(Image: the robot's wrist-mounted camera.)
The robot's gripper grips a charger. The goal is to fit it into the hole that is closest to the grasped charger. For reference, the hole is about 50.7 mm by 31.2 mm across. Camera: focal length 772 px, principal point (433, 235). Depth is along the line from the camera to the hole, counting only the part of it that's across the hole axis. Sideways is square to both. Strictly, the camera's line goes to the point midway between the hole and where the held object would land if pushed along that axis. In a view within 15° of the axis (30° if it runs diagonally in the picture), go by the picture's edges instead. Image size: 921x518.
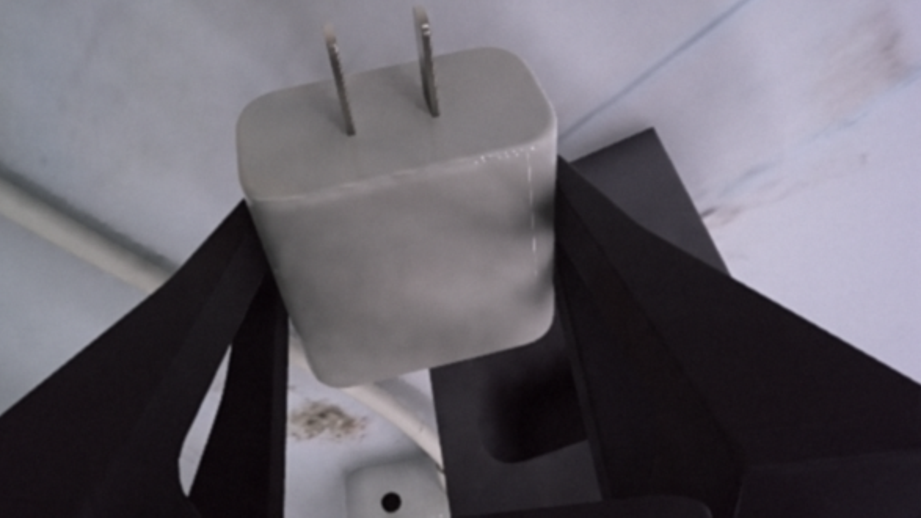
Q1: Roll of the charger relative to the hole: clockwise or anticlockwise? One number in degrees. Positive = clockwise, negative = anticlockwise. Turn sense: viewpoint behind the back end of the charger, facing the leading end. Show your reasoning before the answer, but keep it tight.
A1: Across its leading end, its midline runs from (307, 343) to (539, 287)
Matched to the hole, that would run from (307, 333) to (542, 295)
So it's rolled about 6° anticlockwise
=> -6
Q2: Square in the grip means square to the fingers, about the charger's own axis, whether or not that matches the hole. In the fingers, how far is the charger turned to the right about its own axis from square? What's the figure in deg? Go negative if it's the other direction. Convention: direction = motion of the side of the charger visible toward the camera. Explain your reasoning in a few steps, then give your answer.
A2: Across its leading end, its midline runs from (307, 343) to (539, 287)
Square in the fingers, that would run from (307, 328) to (543, 300)
So it's rolled about 9° to the right
=> 9
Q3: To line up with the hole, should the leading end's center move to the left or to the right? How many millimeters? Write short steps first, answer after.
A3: Leading end at (425, 314), hole at (581, 369)
Gap along the axis ≈ 32.1 mm
Pushed straight in, it lands at (486, 388)
Its miss has a component of 87.4 px to the left
Scale that way ≈ 4.56 px/mm
Offset = 87.4 / 4.56 = 19.2 mm
=> right, 19.2 mm
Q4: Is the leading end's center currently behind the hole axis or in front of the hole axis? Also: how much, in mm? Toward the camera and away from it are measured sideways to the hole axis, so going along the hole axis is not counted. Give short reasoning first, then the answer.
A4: Leading end at (425, 314), hole at (581, 369)
Gap along the axis ≈ 32.1 mm
Pushed straight in, it lands at (486, 388)
Its miss has a component of 40.9 px away from the viewer
Scale that way ≈ 3.89 px/mm
Offset = 40.9 / 3.89 = 10.5 mm
=> behind, 10.5 mm
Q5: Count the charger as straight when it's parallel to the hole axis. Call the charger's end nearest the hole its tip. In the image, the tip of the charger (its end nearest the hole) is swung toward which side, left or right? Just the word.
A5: left
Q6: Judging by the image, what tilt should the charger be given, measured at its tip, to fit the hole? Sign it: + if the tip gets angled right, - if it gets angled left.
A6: 19°
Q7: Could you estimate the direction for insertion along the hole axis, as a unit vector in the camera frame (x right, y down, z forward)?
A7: [0.43, 0.59, 0.69]
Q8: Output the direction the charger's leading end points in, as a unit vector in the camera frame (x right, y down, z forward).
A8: [0.10, 0.70, 0.71]
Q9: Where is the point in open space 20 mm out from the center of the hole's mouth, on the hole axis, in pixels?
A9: (551, 322)
